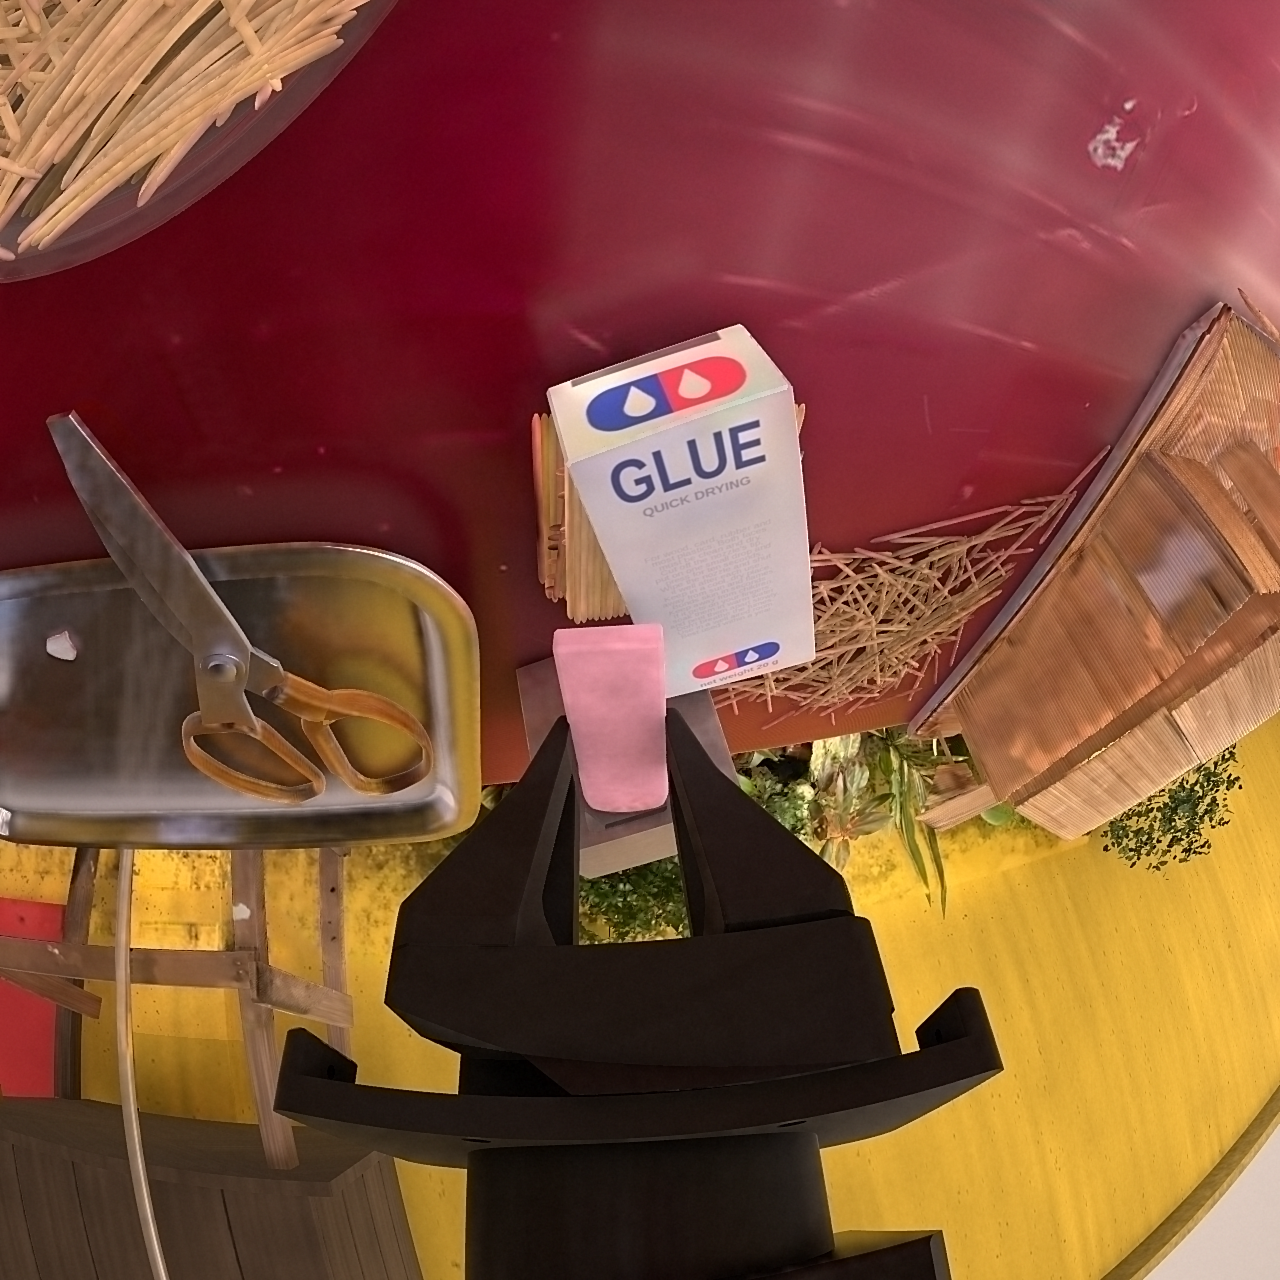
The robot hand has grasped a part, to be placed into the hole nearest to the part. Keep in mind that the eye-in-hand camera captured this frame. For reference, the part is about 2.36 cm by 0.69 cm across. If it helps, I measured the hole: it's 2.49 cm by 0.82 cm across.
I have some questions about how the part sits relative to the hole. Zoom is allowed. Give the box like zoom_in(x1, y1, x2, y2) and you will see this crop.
zoom_in(370, 630, 720, 980)
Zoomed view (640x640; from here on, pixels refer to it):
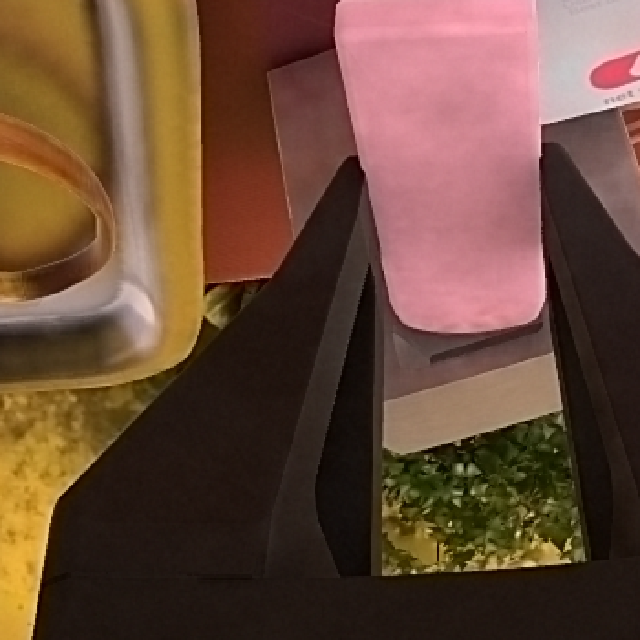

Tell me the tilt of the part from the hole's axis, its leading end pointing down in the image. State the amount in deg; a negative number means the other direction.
17

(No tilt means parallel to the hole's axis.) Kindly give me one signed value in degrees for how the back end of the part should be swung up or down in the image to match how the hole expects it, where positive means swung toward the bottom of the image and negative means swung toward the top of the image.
+17°

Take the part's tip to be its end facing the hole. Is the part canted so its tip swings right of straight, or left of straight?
Left

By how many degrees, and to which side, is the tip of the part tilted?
10° to the left

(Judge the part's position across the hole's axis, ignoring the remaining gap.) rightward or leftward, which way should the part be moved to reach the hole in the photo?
leftward

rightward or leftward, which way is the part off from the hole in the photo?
rightward

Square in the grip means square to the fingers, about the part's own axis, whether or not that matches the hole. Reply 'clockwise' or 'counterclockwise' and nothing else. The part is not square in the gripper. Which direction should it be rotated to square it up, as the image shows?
counterclockwise

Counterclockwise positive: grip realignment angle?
+2°

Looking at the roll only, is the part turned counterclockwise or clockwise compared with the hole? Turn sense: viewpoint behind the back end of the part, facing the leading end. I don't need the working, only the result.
Clockwise

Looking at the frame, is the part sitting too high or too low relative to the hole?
Too high

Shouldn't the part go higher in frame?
No
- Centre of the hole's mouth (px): (467, 328)
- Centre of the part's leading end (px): (471, 317)
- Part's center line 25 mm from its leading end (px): (459, 224)
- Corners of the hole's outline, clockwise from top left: (390, 326), (533, 283), (546, 329), (400, 372)
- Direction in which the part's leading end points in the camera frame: [0.05, 0.73, 0.68]
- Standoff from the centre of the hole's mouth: 4.2 mm
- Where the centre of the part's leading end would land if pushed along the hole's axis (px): (478, 324)
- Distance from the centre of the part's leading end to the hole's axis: 2.0 mm
